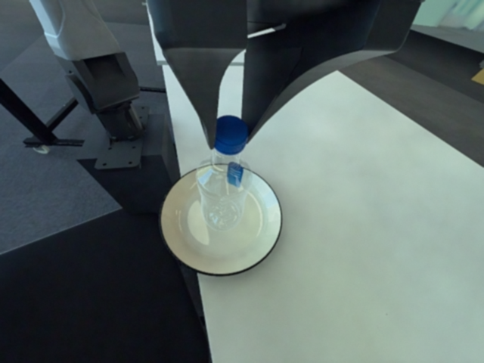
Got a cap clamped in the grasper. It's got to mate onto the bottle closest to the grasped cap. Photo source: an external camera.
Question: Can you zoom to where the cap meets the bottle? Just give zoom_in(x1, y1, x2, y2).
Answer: zoom_in(170, 90, 270, 190)
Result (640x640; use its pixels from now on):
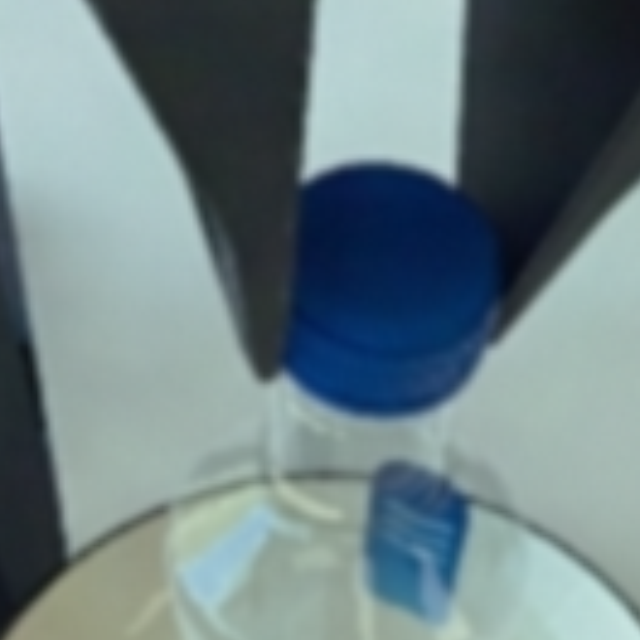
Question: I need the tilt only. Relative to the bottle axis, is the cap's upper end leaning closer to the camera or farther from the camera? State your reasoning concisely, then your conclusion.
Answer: If it were straight, the cap would be seen about 51° from end-on
It's seen about 37° from end-on
Its upper end leans 51 - 37 = 14° closer to the camera, so its leading end points farther from the camera
Answer: Closer
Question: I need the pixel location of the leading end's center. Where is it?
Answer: [376, 324]
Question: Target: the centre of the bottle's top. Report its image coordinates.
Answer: [363, 373]
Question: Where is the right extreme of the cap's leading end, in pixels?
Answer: [485, 339]
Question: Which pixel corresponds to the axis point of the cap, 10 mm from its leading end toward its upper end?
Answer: [384, 279]
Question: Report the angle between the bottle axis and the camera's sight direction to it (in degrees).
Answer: 48
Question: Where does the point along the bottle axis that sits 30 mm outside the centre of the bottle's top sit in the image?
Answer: [375, 192]
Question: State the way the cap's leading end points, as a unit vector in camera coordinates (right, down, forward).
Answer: [-0.18, 0.38, 0.91]
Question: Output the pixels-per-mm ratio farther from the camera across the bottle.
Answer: 4.6
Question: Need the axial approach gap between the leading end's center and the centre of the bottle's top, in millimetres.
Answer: 7.2
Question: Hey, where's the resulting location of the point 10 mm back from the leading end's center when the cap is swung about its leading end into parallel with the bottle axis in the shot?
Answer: [380, 266]
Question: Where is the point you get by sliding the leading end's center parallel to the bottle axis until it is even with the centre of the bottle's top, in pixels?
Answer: [373, 362]
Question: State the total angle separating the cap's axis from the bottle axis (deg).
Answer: 14
